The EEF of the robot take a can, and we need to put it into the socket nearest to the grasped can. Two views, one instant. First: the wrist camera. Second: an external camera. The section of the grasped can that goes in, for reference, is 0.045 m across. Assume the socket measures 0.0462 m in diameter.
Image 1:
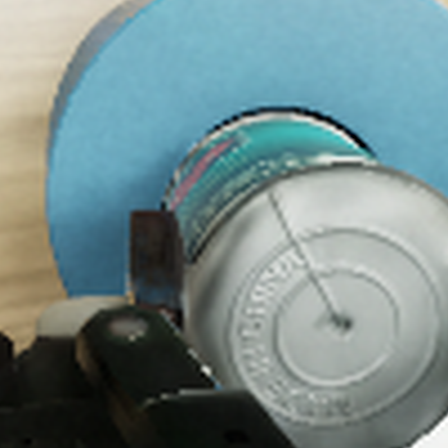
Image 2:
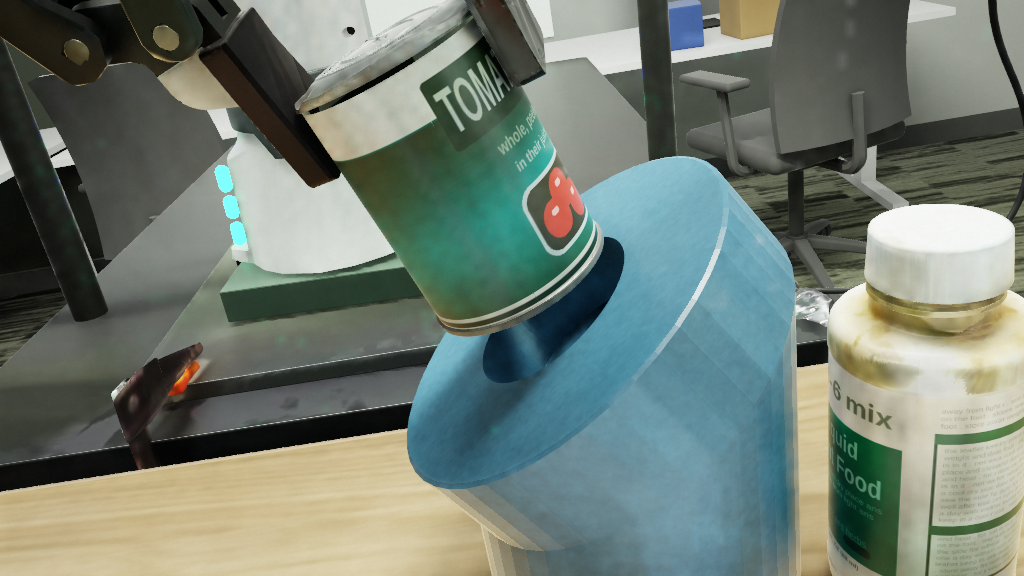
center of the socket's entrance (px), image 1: [278, 217]
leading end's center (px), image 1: [272, 226]
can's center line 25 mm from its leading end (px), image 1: [293, 257]
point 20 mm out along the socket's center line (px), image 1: [266, 241]
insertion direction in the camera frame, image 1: [0.27, -0.32, 0.91]
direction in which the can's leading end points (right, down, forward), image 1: [0.02, -0.30, 0.95]
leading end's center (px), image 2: [519, 276]
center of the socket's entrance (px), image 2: [550, 307]
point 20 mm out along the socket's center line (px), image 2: [494, 254]
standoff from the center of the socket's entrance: 11 mm
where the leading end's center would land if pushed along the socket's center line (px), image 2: [550, 305]
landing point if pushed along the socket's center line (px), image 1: [278, 213]

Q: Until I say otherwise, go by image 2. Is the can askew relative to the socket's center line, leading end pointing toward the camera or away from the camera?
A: away

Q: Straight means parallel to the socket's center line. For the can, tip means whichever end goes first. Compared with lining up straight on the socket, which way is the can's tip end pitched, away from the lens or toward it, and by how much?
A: Away from the lens, 4°

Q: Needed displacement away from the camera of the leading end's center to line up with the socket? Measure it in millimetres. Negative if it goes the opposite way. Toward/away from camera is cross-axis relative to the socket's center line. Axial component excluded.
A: -1

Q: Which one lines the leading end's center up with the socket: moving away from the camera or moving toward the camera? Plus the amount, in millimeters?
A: 1 mm toward

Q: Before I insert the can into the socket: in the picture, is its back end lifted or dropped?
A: Lifted

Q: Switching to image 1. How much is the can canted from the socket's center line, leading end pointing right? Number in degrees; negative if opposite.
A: -15

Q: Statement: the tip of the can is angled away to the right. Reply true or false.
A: false
